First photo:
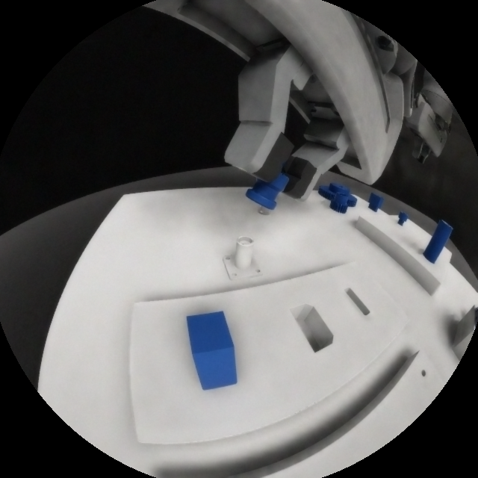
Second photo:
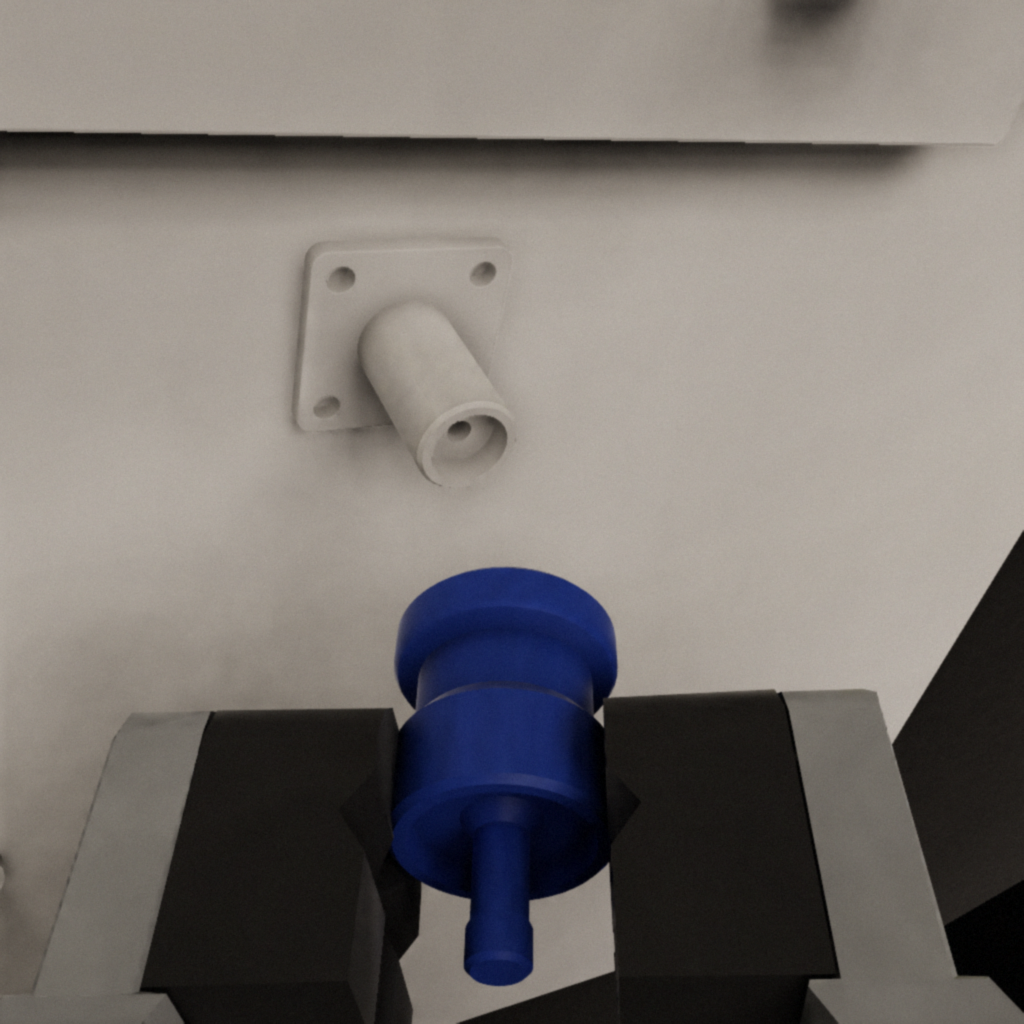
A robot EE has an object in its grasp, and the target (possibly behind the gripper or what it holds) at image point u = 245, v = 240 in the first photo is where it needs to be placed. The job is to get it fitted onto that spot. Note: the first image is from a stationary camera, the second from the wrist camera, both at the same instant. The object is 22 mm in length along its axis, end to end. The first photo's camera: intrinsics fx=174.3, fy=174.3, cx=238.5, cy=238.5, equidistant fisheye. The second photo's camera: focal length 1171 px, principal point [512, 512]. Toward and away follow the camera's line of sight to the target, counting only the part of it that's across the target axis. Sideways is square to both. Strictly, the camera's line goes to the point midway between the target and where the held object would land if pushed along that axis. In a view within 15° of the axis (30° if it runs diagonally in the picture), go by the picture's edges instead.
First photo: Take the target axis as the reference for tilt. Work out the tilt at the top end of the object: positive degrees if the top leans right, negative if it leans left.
+20°
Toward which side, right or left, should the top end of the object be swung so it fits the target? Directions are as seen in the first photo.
left
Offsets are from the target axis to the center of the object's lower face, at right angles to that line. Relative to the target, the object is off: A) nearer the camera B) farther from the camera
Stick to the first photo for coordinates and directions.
B
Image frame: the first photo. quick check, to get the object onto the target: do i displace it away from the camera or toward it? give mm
toward the camera, 3 mm
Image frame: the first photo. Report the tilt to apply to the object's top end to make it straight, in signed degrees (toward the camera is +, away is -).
+14°
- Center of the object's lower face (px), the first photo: [259, 202]
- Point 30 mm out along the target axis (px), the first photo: [253, 176]
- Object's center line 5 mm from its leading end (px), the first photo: [264, 192]
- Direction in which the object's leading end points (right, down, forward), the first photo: [-0.45, 0.84, 0.32]
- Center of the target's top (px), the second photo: [469, 448]
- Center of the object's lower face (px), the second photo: [506, 638]
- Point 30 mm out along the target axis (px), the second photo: [657, 752]
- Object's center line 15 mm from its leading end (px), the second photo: [501, 842]
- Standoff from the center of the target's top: 18 mm
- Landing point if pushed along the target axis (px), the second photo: [411, 466]
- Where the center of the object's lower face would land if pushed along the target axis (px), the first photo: [253, 238]
